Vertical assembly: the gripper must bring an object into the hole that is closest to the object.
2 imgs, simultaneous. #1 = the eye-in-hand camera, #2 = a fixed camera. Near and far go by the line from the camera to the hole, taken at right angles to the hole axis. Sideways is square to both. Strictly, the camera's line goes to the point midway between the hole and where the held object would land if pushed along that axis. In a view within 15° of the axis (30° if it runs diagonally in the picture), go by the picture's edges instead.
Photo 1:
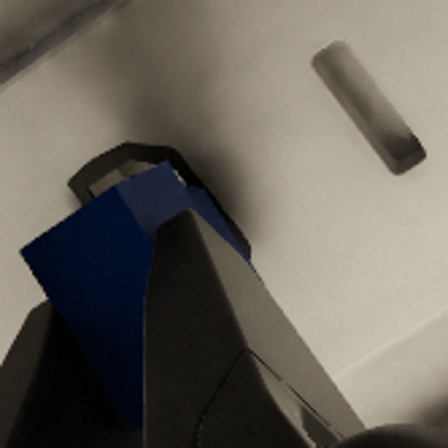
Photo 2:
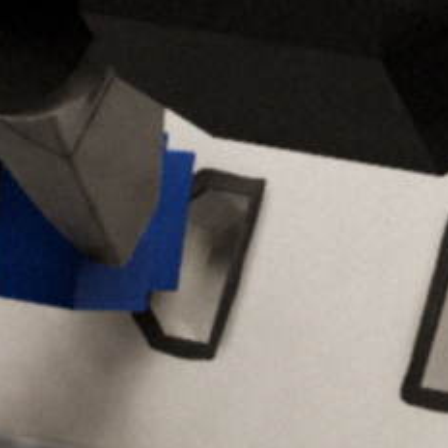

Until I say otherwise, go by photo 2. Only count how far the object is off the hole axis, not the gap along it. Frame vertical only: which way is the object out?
Toward the top
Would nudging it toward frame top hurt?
Yes
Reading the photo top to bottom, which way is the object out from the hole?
Toward the top
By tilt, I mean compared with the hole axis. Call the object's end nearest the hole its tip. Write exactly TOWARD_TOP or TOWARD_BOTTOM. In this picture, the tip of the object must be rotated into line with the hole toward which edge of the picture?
TOWARD_BOTTOM
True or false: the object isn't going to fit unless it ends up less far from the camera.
True
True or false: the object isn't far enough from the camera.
False
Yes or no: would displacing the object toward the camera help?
Yes
